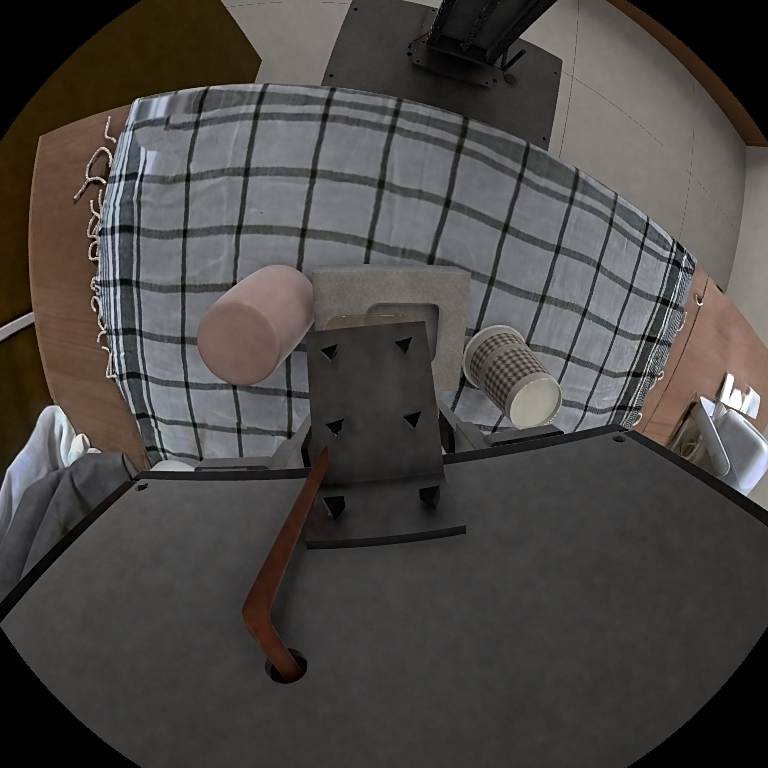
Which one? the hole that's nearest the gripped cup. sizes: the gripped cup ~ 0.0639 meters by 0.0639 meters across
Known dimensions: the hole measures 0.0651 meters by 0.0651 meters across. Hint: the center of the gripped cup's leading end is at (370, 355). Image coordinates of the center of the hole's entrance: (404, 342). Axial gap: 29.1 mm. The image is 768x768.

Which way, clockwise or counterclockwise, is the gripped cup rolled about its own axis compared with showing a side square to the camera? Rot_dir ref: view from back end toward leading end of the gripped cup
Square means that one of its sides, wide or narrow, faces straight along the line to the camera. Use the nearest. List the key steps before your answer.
Across its leading end, its midline runs from (326, 357) to (414, 353)
Square to the camera, that would run from (326, 359) to (414, 351)
So it's rolled about 3° clockwise
Answer: Clockwise
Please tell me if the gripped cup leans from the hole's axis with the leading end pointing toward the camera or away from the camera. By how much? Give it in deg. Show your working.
If it were straight, the gripped cup would be seen about 22° from end-on
It's seen about 28° from end-on
Its back end leans 28 - 22 = 6° away from the camera, so its leading end points toward the camera
Answer: Toward, 6 degrees
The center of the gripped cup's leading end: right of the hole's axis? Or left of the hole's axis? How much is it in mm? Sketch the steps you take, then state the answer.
Leading end at (370, 355), hole at (404, 342)
Gap along the axis ≈ 29.1 mm
Pushed straight in, it lands at (369, 341)
Its miss has a component of 33.9 px left
Scale that way ≈ 1.24 px/mm
Offset = 33.9 / 1.24 = 27.3 mm
Answer: Left, 27.3 mm
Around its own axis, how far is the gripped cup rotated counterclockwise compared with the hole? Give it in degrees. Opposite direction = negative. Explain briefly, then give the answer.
Across its leading end, its midline runs from (326, 357) to (414, 353)
Matched to the hole, that would run from (326, 356) to (414, 354)
So it's rolled about 1° counterclockwise
Answer: 1
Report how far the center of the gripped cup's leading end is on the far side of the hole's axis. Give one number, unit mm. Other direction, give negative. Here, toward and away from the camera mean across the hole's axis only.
-6.6
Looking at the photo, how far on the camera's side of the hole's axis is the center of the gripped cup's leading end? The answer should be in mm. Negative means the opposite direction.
6.6
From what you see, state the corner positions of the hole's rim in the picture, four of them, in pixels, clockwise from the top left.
(363, 302), (446, 303), (440, 377), (364, 378)
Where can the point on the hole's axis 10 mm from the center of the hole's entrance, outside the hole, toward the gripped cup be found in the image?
(406, 346)
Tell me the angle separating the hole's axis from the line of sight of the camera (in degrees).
21 degrees
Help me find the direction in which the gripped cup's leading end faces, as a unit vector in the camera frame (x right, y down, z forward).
[-0.08, -0.54, 0.84]
